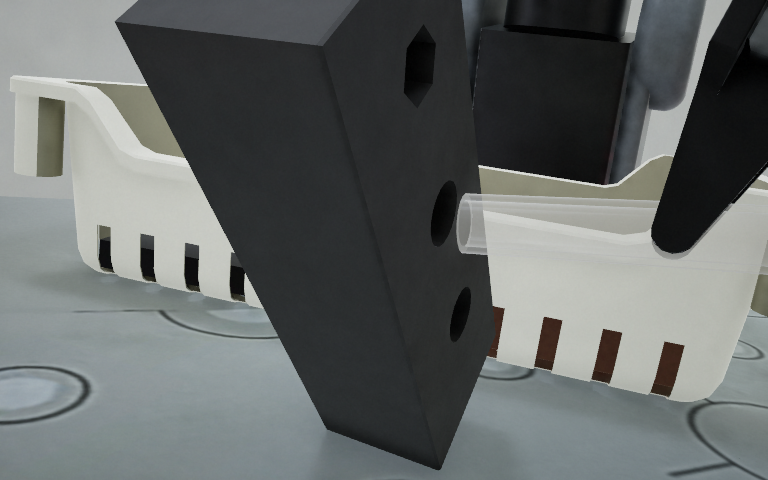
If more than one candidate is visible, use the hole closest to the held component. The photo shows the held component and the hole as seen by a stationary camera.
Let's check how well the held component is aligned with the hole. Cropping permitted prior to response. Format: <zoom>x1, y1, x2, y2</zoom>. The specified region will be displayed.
<zoom>340, 20, 680, 360</zoom>
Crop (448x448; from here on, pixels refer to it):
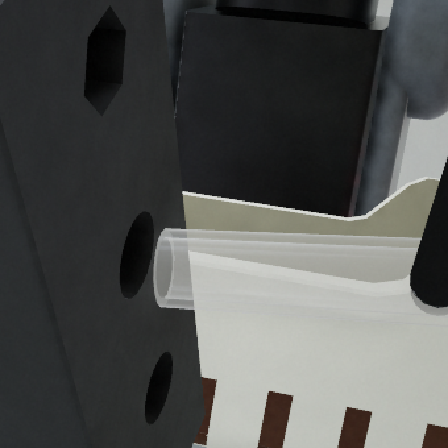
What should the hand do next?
Tilt the held component's back end 8.7° toward the bottom of the picture, pivoting on its leading end. Shift the held component 1.1 mm toward the top of the picture and 9.4 mm to the near side. Then slide it straight in.
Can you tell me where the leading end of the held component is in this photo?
(164, 268)
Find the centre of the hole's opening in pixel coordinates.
(137, 255)
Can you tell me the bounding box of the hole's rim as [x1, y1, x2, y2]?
[119, 211, 153, 298]
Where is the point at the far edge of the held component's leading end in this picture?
(174, 270)
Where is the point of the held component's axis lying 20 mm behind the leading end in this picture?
(289, 274)
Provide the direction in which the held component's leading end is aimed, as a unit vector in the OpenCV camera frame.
[-0.93, -0.06, 0.37]
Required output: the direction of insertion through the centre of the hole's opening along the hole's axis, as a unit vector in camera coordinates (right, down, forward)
[-0.89, -0.21, 0.40]
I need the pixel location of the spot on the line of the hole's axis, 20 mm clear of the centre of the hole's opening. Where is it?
(264, 282)
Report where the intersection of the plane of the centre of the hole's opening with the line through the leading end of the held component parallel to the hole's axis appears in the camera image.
(154, 265)
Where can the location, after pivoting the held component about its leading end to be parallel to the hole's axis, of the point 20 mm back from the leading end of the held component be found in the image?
(285, 294)
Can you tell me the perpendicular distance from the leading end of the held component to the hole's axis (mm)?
9.4 mm
